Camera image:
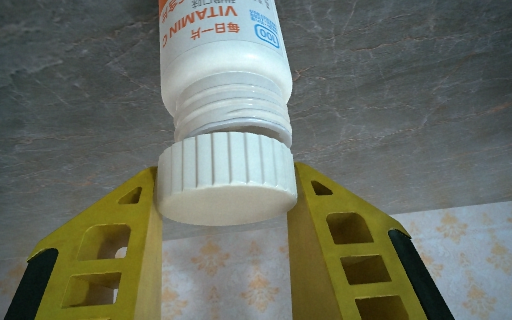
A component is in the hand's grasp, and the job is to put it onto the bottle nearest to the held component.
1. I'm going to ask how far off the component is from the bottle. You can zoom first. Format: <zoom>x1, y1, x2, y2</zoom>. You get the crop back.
<zoom>140, 70, 360, 290</zoom>
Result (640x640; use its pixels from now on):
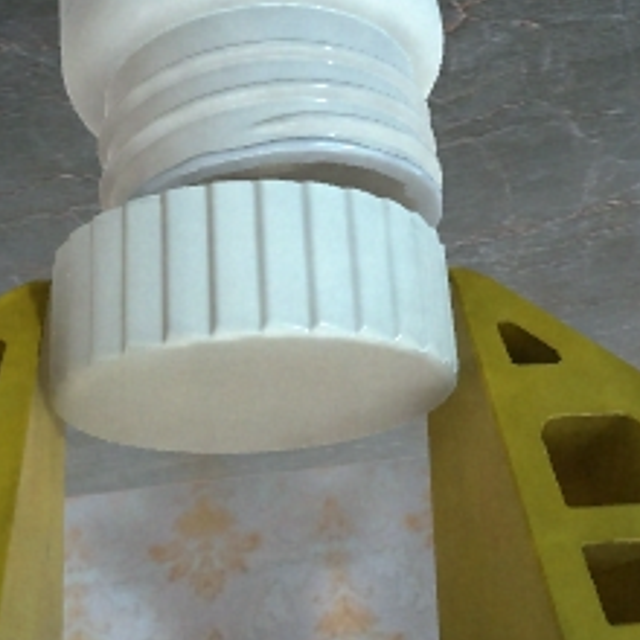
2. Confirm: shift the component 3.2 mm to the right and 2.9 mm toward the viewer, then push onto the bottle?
Not yet. Swing the component's tail end 3.5° to the right, pivoting on its leading end. Then make that move, and slide it straight on.
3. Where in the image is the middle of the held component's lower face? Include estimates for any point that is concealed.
[252, 273]
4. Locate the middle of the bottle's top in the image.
[278, 237]
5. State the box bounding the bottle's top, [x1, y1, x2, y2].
[107, 149, 444, 303]
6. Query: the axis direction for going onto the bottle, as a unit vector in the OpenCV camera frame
[-0.14, -0.90, 0.41]
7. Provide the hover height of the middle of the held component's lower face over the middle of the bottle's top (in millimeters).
2.5
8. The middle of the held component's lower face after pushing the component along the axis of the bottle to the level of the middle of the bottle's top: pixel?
[250, 252]
